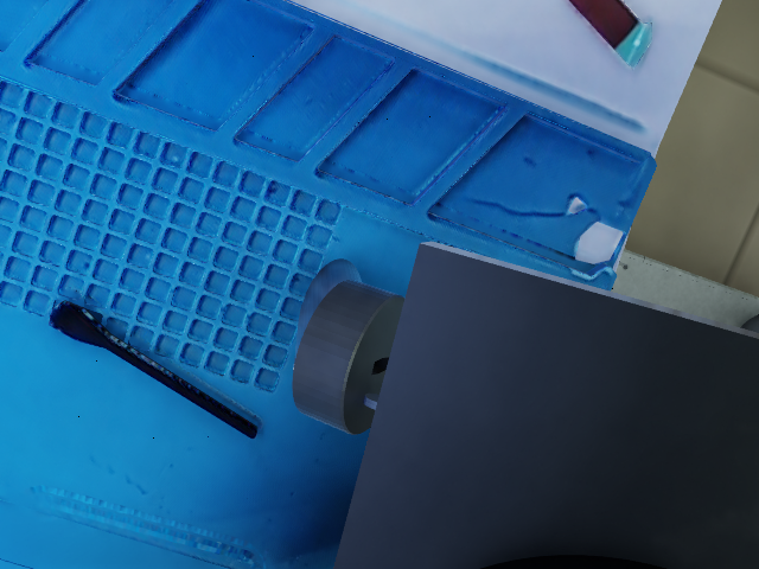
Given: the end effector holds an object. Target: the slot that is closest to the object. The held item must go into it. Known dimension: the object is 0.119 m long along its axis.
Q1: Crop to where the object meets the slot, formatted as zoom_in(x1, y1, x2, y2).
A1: zoom_in(290, 330, 440, 480)
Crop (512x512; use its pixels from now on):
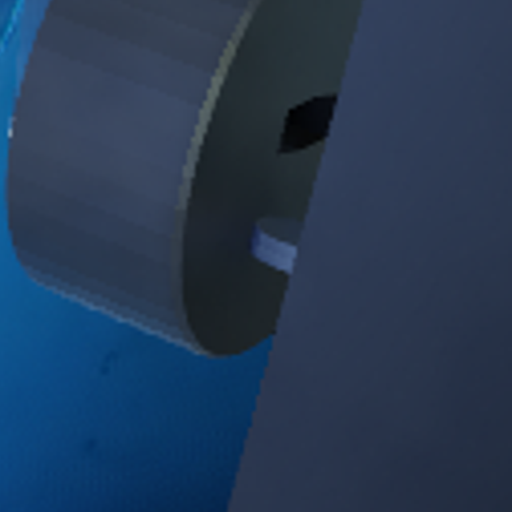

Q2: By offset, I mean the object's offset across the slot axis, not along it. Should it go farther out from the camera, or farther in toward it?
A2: Farther out from the camera, 3 mm.

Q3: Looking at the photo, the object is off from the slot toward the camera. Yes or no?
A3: Yes

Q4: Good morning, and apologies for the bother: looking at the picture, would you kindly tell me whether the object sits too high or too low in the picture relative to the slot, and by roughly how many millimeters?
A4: Too low, by 9 mm

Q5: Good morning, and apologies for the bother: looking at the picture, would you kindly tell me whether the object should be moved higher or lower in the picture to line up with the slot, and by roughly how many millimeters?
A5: Higher, by 9 mm

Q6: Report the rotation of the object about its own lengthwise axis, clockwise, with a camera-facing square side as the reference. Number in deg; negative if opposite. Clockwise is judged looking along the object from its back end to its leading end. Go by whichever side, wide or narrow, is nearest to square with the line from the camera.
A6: -18

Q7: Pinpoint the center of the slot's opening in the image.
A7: (308, 123)

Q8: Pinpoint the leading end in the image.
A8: (258, 231)

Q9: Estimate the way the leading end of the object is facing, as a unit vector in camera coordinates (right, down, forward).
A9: [-0.89, -0.28, 0.37]

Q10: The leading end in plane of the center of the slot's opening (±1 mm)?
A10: Yes

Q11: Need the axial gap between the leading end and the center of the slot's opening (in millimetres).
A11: 0

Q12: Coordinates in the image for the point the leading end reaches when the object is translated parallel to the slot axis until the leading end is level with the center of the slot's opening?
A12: (253, 229)
